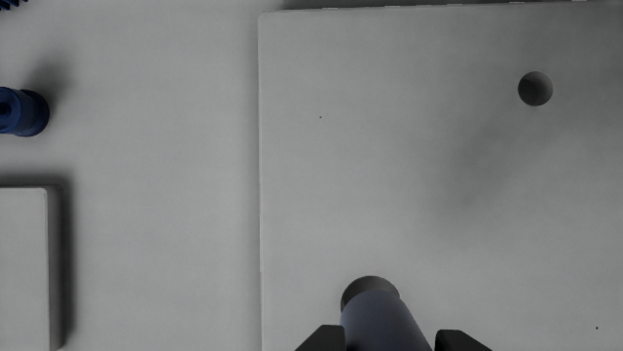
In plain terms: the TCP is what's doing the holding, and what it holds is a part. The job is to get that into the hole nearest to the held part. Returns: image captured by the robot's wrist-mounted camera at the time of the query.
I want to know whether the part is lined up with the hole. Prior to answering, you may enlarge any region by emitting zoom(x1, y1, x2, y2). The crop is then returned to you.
zoom(300, 201, 450, 351)
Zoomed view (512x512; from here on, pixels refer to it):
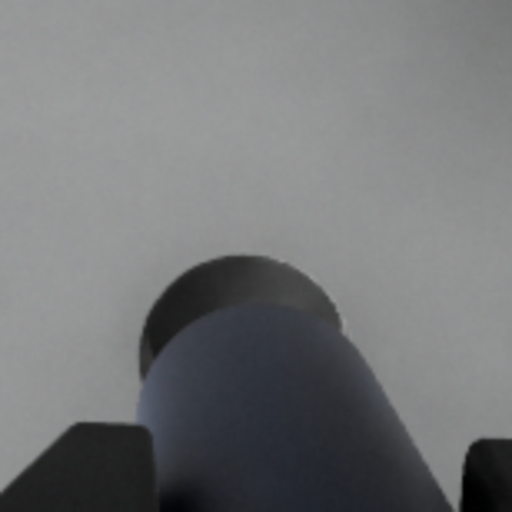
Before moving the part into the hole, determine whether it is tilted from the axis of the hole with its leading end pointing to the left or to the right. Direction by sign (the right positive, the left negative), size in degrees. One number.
-4
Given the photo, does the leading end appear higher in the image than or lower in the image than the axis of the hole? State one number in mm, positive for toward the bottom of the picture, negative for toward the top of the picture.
-4
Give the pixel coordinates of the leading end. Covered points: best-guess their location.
(259, 425)
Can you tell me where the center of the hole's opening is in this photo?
(245, 360)
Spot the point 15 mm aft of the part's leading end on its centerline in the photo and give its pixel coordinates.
(281, 489)
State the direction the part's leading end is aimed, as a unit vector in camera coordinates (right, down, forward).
[0.02, 0.00, 1.00]
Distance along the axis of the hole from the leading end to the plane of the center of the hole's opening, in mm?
Can't tell exactly when looking along the axis: probably 30 to 48 mm. A look from the side would help.
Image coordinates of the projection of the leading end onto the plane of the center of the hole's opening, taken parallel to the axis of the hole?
(252, 315)
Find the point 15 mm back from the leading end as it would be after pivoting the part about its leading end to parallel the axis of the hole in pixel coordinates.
(264, 494)
